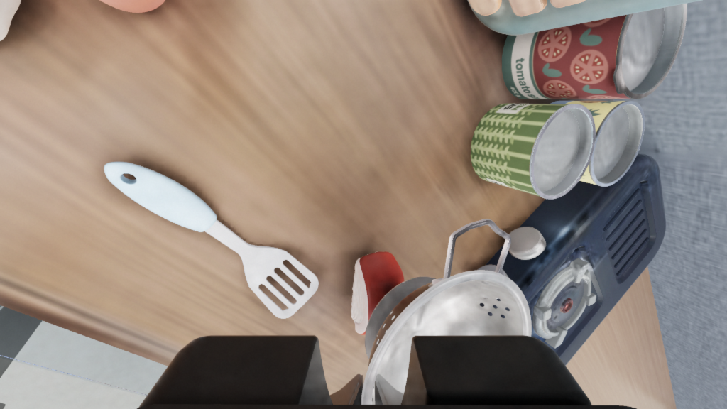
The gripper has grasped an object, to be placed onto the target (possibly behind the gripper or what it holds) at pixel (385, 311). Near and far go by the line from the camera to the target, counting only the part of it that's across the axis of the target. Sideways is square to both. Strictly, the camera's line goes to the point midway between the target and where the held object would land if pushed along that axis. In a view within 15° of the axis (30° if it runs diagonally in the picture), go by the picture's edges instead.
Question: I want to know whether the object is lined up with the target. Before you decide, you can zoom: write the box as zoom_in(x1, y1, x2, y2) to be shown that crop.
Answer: zoom_in(330, 239, 500, 409)
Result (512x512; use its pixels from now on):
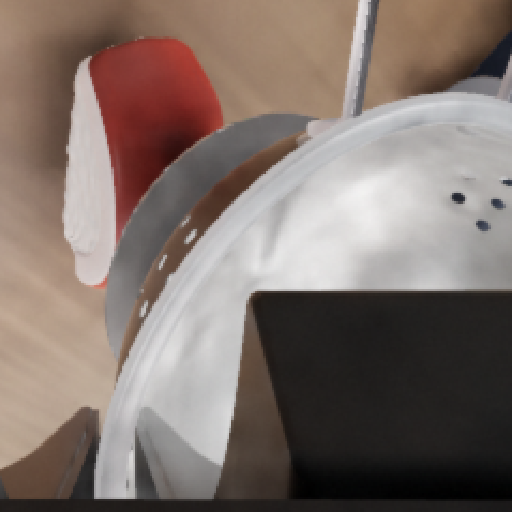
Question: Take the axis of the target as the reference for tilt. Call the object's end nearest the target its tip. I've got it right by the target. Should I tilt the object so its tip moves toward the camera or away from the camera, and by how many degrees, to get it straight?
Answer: Tip toward the camera, 5°
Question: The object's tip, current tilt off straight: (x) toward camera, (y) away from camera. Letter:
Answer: y
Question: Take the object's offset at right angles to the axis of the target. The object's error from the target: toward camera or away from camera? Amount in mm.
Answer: Toward camera, 2 mm.
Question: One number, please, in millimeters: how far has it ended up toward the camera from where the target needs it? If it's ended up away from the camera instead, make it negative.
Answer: +2 mm
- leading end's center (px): [246, 260]
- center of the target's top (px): [166, 217]
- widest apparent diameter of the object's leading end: 324 px
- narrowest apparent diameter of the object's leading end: 230 px
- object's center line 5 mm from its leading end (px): [261, 275]
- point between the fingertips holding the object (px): [115, 431]
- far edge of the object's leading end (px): [316, 343]
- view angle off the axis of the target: 48°
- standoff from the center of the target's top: 23 mm
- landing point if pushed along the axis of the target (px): [185, 191]
